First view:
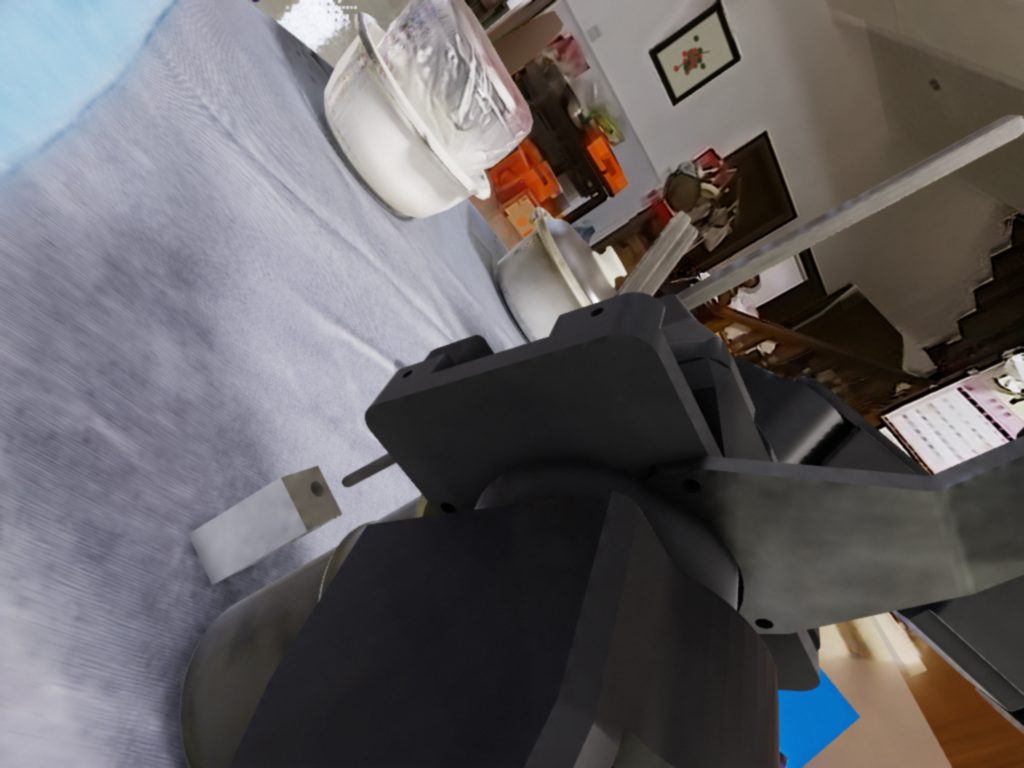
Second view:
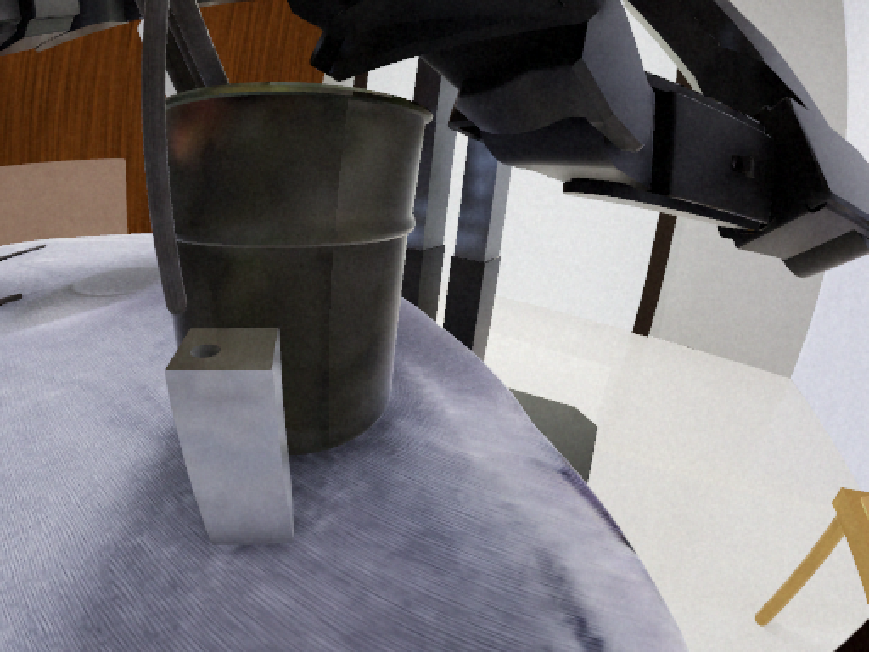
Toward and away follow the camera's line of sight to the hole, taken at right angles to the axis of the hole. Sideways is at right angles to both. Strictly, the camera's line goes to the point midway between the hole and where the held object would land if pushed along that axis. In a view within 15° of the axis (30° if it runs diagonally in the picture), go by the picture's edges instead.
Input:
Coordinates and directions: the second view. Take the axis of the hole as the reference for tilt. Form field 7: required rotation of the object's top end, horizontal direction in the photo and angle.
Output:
Right, 7°
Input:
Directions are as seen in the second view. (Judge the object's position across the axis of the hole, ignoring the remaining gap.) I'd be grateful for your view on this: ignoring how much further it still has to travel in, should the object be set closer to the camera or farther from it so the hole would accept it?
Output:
closer
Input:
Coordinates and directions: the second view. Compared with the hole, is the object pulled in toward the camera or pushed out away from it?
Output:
Pushed out
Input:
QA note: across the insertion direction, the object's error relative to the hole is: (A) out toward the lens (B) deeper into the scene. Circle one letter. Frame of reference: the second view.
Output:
B
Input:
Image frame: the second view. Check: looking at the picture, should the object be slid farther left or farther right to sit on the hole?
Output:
Farther right
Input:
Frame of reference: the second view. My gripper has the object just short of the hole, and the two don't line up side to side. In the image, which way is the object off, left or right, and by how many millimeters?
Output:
Left, 5 mm
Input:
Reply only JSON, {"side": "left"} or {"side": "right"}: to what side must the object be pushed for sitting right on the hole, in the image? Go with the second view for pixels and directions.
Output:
{"side": "right"}
